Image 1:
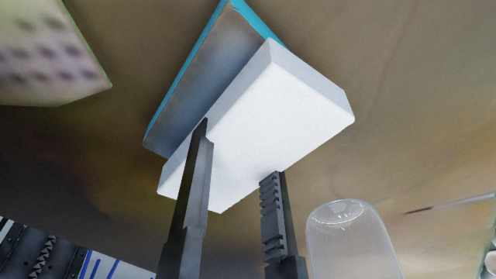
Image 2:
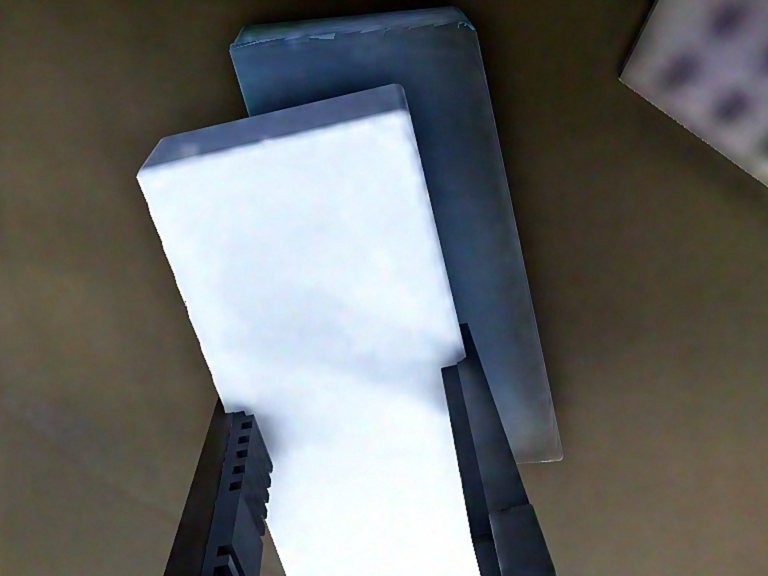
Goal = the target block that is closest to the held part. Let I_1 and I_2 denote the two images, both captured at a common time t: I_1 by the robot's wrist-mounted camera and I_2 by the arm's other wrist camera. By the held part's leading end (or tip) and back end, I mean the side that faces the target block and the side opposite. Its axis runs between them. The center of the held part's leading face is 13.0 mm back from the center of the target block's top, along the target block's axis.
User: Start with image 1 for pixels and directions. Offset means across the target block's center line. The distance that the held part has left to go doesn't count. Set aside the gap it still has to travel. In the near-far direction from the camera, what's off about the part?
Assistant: It's too far from the camera.
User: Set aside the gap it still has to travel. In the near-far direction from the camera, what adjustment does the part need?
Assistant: Move it nearer the camera.
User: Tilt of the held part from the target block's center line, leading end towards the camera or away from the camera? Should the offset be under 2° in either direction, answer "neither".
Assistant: neither
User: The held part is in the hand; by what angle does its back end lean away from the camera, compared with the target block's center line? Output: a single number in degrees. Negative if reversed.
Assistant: 1
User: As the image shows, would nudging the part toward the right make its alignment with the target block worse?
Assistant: Yes
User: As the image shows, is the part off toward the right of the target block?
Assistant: Yes
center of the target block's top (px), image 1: (209, 114)
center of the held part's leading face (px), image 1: (240, 135)
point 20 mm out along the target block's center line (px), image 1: (205, 140)
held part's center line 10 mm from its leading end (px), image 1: (239, 149)
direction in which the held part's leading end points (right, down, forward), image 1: [-0.01, -0.75, 0.67]
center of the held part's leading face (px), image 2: (350, 360)
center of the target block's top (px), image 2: (416, 281)
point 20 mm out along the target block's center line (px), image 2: (424, 329)
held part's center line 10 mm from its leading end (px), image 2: (350, 387)
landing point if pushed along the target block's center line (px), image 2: (349, 327)
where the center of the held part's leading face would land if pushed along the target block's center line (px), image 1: (240, 119)
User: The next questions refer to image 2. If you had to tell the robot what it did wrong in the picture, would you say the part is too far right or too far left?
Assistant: I'd say it's too far left.
